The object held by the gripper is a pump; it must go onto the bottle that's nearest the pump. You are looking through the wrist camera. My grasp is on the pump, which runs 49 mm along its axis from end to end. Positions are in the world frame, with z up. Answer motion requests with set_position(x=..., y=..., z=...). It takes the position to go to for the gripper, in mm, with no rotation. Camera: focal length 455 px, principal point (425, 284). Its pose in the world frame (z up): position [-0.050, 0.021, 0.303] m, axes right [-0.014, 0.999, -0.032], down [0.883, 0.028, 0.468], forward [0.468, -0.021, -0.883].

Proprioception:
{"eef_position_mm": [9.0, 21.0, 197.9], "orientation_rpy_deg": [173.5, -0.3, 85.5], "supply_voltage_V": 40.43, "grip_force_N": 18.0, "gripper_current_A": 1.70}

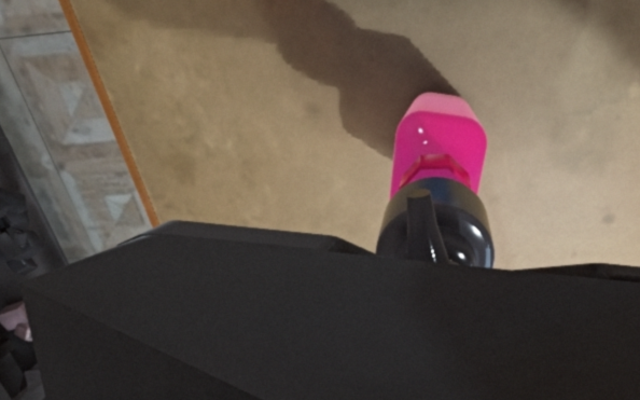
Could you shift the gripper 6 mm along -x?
set_position(x=3.0, y=21.0, z=197.9)

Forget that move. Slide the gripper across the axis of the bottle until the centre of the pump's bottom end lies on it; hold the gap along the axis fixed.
set_position(x=8.9, y=20.7, z=197.9)
